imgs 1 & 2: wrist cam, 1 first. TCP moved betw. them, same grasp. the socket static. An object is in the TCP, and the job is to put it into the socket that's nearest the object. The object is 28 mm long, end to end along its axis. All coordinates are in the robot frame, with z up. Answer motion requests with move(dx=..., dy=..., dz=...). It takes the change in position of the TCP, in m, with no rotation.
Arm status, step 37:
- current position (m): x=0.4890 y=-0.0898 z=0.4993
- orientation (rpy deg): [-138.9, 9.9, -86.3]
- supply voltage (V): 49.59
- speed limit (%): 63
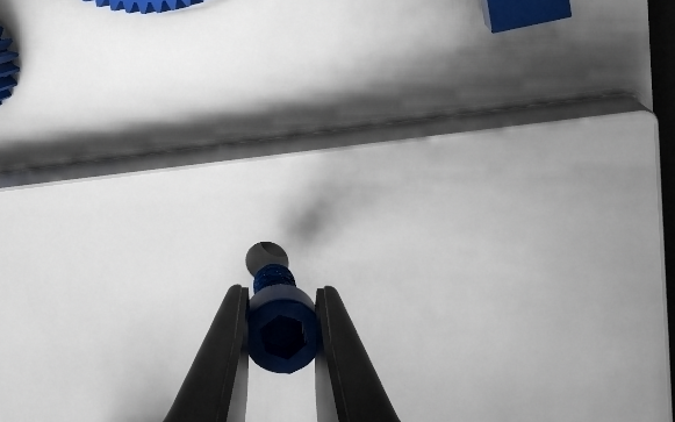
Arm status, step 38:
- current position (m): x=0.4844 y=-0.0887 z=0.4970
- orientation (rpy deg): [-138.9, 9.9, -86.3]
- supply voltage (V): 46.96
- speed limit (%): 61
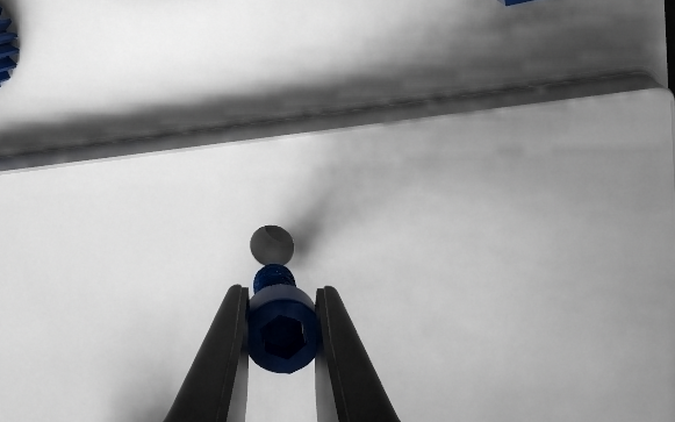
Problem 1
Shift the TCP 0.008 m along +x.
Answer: move(dx=0.0080, dy=0.0000, dz=0.0000)
